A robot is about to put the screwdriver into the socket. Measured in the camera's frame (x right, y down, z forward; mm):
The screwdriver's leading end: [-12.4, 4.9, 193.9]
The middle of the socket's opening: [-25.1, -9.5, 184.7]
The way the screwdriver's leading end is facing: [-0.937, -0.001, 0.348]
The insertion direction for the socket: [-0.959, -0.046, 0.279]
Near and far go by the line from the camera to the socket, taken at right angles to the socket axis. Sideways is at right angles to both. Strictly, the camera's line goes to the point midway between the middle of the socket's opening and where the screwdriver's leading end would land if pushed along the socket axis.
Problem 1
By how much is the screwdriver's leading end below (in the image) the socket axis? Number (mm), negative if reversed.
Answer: 13.9
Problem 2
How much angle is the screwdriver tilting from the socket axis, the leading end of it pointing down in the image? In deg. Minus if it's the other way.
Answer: 3
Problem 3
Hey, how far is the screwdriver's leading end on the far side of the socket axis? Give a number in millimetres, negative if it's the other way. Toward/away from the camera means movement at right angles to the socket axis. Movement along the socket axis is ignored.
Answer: 12.4
